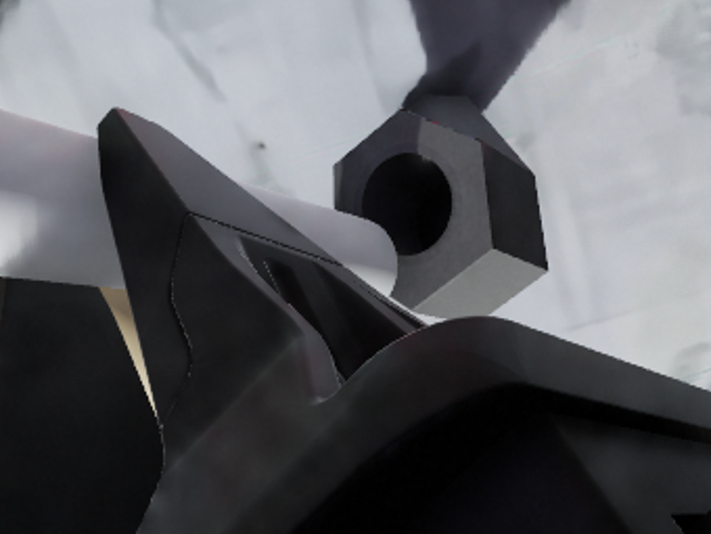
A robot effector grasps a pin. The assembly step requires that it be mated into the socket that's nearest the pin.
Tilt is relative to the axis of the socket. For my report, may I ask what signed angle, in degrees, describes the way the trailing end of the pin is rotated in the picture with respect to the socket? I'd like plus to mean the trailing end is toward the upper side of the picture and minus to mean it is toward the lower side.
-1.6°
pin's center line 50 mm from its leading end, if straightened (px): (214, 225)
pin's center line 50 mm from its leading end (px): (220, 236)
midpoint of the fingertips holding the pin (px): (82, 187)
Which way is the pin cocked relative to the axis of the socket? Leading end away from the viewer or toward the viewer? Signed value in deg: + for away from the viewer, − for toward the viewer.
+2.4
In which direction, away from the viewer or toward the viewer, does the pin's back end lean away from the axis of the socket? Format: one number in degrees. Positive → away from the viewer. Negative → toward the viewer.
-2.4
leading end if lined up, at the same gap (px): (398, 200)
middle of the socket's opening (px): (405, 202)
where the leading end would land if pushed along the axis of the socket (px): (365, 266)
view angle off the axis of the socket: 29.4°
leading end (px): (358, 264)
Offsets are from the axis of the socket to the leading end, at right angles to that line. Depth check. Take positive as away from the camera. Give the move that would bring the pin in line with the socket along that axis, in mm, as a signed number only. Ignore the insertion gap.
-6
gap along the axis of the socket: 3 mm
